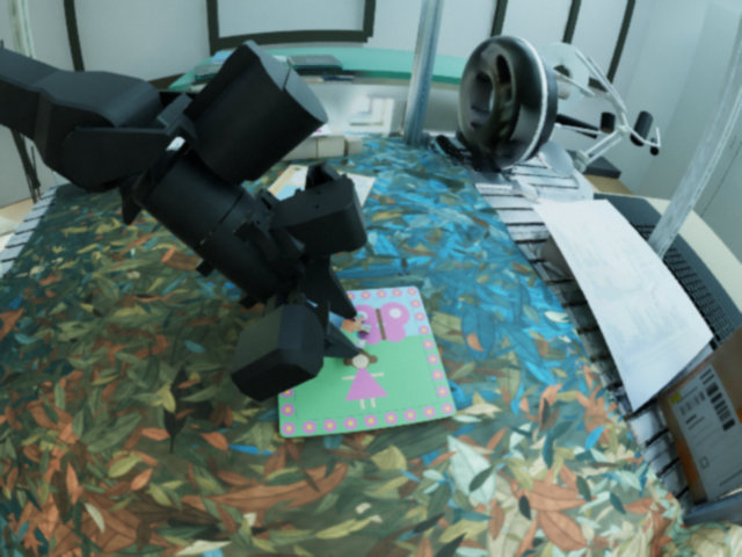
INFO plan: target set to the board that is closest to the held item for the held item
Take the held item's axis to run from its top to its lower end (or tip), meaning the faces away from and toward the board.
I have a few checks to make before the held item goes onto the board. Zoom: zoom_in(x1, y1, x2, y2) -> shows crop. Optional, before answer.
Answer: zoom_in(210, 170, 530, 490)
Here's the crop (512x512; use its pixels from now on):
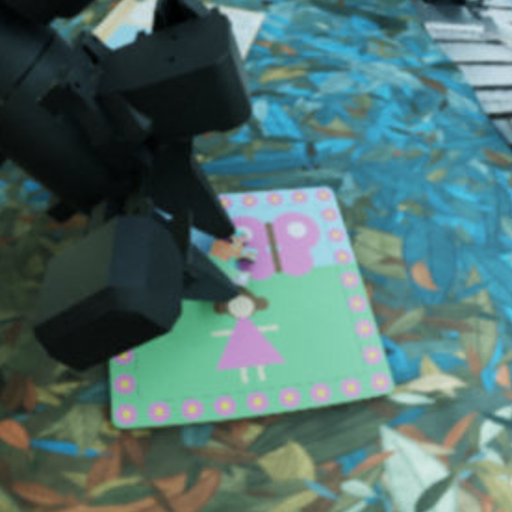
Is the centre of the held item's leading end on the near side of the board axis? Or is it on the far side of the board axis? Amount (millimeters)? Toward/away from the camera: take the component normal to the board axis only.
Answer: far side, 15 mm
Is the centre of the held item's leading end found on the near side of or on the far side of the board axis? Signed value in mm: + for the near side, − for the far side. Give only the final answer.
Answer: -15
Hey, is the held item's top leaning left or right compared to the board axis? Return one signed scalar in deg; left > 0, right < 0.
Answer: -1
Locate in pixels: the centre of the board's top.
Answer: [238, 292]
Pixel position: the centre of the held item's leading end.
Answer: [229, 265]
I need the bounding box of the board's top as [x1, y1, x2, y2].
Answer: [108, 185, 397, 429]
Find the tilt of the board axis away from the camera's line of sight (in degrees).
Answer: 31°
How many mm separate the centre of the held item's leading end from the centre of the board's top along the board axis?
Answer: 4 mm
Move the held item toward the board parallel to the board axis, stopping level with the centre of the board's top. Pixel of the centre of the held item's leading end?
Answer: [229, 269]
